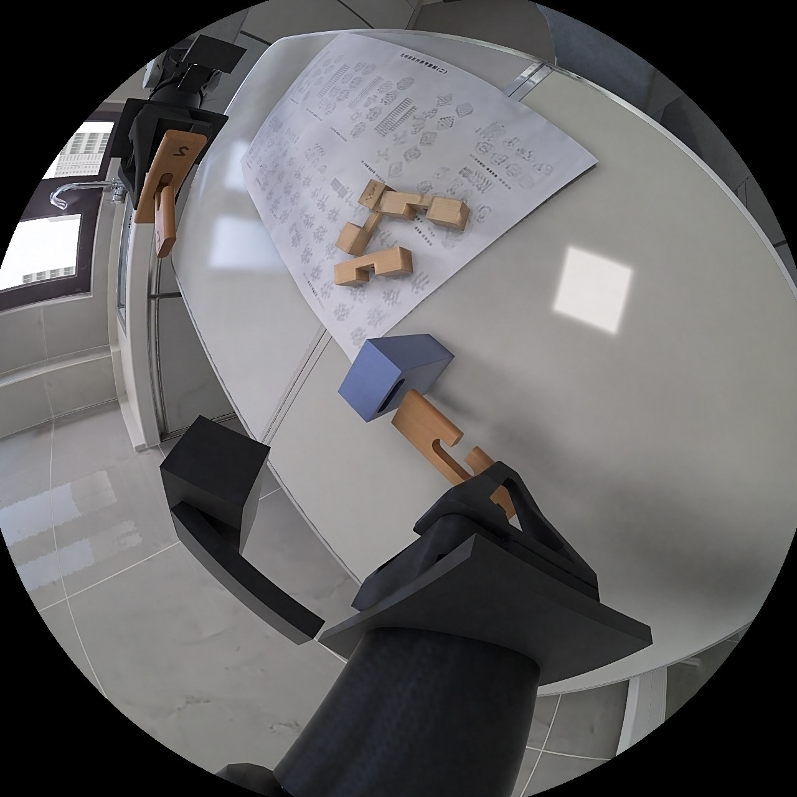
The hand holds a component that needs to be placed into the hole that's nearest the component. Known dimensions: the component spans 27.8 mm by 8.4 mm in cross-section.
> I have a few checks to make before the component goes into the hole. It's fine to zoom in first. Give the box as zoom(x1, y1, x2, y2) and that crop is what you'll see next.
zoom(290, 340, 510, 560)
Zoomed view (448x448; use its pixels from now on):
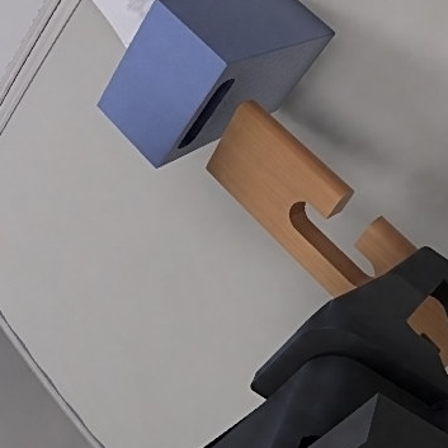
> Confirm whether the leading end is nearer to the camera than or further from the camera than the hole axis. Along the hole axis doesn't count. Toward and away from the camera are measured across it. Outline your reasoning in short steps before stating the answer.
Leading end at [230, 136], hole at [205, 114]
Gap along the axis ≈ 7.9 mm
Pushed straight in, it lands at [212, 118]
Its miss has a component of 7.3 px further from the camera
Scale that way ≈ 0.89 px/mm
Offset = 7.3 / 0.89 = 8.2 mm
So: Further
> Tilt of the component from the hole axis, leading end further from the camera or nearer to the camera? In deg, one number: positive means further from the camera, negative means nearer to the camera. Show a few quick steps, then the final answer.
If it were straight, the component would be seen about 77° from end-on
It's seen about 65° from end-on
Its rear end leans 77 - 65 = 12° nearer to the camera, so its leading end points further from the camera
So: +12
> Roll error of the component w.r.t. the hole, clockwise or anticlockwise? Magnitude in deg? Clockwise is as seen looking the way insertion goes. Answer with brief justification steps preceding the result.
Across its leading end, its midline runs from [211, 169] to [249, 99]
Matched to the hole, that would run from [211, 169] to [250, 99]
So it's rolled about 0°
So: 0 degrees
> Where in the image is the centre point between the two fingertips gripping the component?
[411, 299]
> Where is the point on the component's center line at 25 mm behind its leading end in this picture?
[286, 190]
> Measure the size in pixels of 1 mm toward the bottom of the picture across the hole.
3.4
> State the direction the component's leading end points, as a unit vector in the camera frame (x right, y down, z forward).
[-0.64, -0.61, 0.46]
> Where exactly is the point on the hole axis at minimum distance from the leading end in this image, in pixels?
[224, 133]
